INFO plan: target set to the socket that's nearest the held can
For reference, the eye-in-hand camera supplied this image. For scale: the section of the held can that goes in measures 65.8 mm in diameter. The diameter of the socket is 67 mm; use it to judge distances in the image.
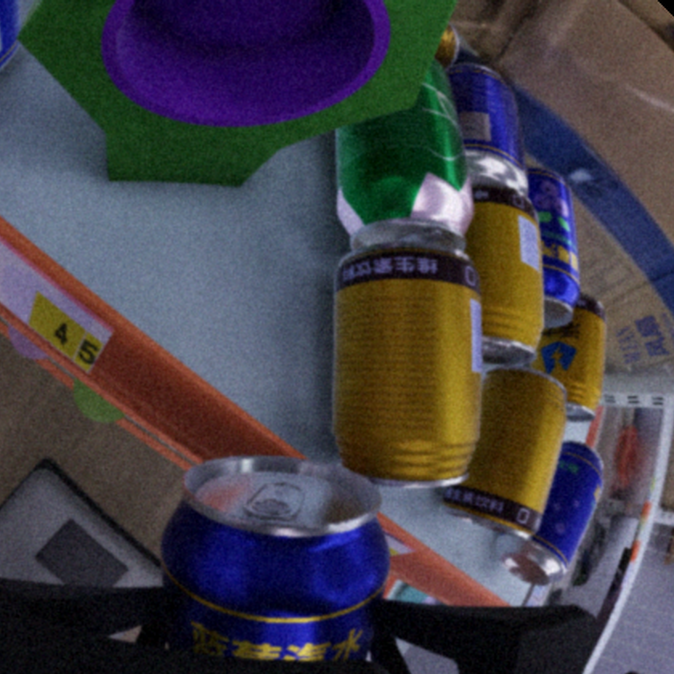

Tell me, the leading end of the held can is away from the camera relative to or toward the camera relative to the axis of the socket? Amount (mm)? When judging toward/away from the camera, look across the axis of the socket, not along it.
Away, 22.4 mm
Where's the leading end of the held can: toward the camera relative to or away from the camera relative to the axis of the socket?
Away
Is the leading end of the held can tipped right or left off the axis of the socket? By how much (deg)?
Right, 10 degrees
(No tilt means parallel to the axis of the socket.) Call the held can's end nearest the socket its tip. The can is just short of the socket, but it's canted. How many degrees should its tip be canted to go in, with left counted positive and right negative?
+10°
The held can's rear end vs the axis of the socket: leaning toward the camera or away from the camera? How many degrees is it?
Away, 3 degrees
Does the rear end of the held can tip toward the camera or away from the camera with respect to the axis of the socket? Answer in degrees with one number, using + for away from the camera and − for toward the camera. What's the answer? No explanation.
3
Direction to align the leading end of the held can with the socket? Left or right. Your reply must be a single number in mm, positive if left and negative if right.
0.9
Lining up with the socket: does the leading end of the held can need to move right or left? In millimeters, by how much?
Left, 0.9 mm
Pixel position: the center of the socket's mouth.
[246, 51]
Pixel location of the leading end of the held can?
[282, 481]
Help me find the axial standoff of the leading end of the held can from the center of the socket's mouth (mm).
116.4 mm
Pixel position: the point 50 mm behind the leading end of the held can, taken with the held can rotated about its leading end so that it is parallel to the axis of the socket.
[296, 627]
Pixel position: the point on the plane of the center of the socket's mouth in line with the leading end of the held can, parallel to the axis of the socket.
[252, 99]
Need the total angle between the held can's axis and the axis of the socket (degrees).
10 degrees
